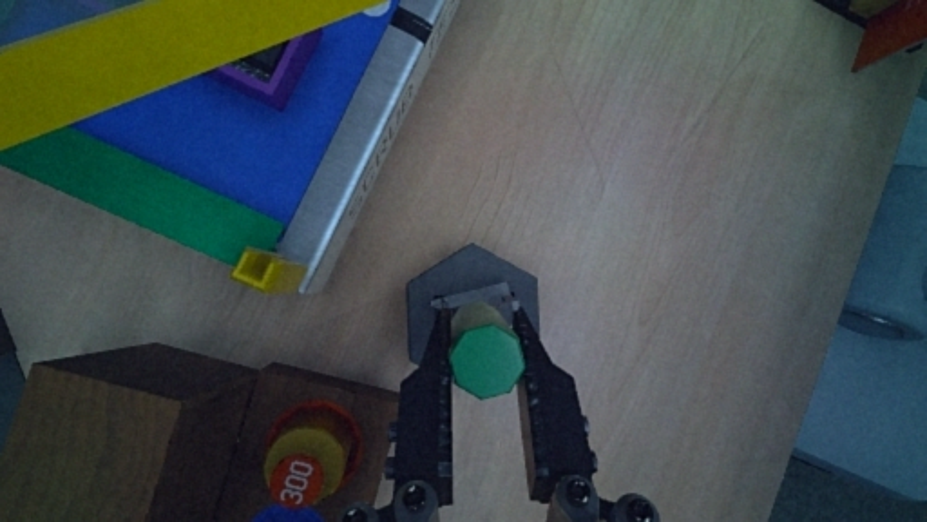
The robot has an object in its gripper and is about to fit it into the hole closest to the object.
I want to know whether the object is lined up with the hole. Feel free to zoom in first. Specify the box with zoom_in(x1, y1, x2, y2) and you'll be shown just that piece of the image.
zoom_in(420, 210, 660, 450)
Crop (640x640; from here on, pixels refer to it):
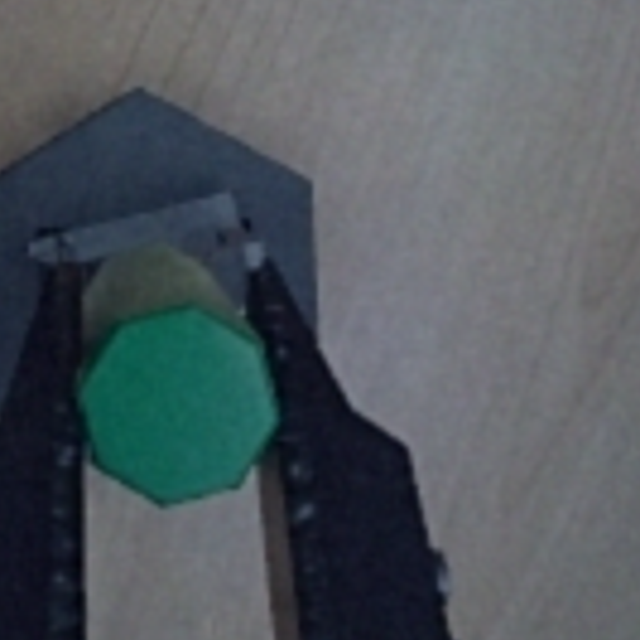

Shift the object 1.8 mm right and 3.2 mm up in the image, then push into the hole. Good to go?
Not yet. That move goes the wrong way. Swing the object's tail end 7° right and 3° up in the image, pivoting on its leading end. Turn it 12° clockwise, as seen from its tail end. Shift the object 1.8 mm right and 3.2 mm down in the image. Then slide it straight in.

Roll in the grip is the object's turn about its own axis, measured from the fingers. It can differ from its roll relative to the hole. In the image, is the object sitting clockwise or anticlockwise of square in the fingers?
anticlockwise

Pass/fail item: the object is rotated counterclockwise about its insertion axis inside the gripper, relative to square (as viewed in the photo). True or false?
True

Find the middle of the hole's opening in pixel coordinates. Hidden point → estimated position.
(147, 290)

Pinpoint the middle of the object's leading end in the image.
(142, 275)

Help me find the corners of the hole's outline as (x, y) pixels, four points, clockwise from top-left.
(35, 228), (250, 218), (256, 351), (40, 363)

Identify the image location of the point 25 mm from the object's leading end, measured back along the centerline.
(147, 292)

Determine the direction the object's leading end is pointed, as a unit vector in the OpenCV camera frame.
[-0.02, -0.01, 1.00]

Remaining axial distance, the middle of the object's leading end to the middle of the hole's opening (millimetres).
Unclear from nearly end-on: roughly 0 to 11 mm. A side view would settle it.

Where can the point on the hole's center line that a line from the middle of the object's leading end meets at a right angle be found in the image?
(151, 292)

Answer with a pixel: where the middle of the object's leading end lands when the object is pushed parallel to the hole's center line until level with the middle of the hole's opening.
(138, 273)

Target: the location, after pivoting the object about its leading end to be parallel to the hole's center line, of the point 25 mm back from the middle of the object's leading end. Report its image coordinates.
(166, 284)

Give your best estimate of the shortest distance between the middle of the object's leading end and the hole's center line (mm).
3.7
